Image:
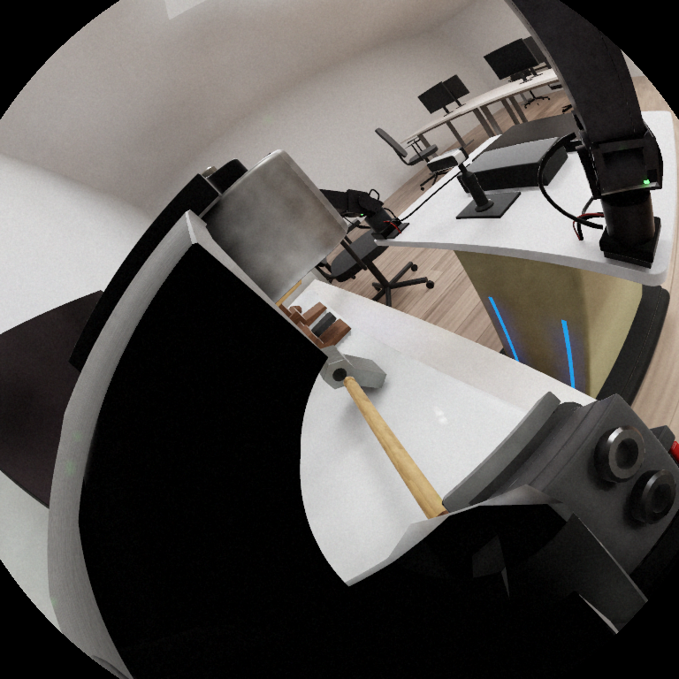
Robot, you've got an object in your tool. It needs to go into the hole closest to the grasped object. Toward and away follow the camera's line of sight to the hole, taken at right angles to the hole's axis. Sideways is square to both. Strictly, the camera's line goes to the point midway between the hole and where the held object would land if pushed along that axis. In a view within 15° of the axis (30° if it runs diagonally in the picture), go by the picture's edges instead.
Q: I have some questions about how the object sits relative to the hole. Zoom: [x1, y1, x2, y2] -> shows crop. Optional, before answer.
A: [300, 330, 400, 430]
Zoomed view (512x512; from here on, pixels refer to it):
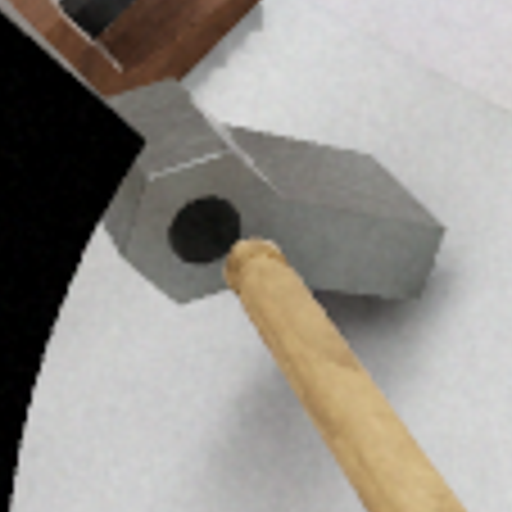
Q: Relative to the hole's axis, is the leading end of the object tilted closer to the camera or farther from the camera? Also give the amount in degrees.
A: 5° farther
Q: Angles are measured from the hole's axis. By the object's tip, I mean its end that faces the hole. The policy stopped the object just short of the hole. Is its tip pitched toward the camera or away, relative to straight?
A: Its tip is pitched away from the camera.
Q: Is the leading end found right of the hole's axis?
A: yes
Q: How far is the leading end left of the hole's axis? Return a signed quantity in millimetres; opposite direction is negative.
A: -3
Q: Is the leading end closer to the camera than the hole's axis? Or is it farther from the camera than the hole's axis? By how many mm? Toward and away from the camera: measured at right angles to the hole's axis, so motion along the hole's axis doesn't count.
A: 5 mm farther
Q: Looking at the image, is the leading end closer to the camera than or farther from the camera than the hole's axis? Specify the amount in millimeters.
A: 5 mm farther
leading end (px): [245, 254]
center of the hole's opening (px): [205, 230]
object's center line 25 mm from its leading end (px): [290, 322]
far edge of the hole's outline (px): [223, 257]
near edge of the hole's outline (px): [186, 203]
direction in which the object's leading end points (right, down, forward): [-0.24, -0.28, 0.93]
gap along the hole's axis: 5 mm
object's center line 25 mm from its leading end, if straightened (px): [299, 329]
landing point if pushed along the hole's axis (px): [235, 240]
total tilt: 5°
